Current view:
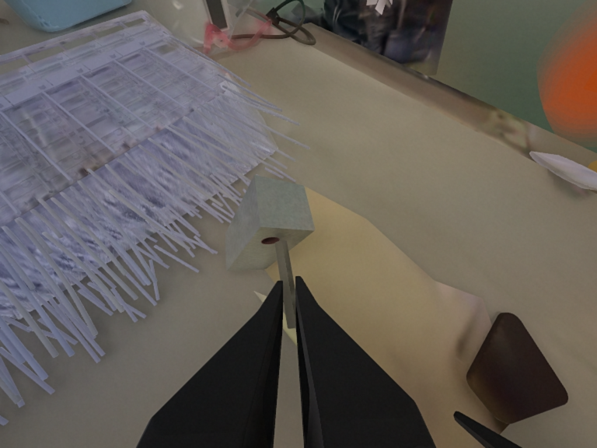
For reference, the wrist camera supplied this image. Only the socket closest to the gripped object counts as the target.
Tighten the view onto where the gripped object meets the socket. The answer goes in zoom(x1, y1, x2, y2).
zoom(230, 200, 330, 300)
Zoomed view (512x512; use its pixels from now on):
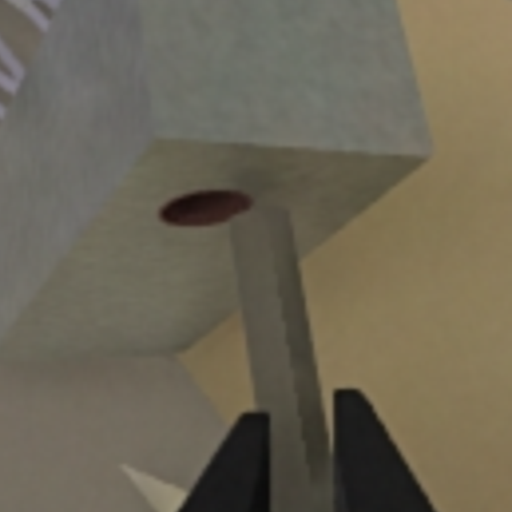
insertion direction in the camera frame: [-0.19, -0.88, 0.43]
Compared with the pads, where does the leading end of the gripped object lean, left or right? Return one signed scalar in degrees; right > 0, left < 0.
-10
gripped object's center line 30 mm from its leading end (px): (299, 462)
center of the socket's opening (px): (205, 209)
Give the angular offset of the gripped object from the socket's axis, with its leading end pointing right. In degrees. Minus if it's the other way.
0
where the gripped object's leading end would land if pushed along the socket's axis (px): (254, 193)
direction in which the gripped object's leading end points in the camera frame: [-0.19, -0.93, 0.32]
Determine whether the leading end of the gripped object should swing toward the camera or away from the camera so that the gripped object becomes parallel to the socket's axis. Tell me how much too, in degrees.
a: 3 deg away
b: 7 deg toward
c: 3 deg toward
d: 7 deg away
d
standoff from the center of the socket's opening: 3 mm
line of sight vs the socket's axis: 68 deg
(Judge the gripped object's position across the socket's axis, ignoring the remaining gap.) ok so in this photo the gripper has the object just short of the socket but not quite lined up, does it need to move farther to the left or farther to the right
farther to the left
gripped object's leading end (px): (258, 215)
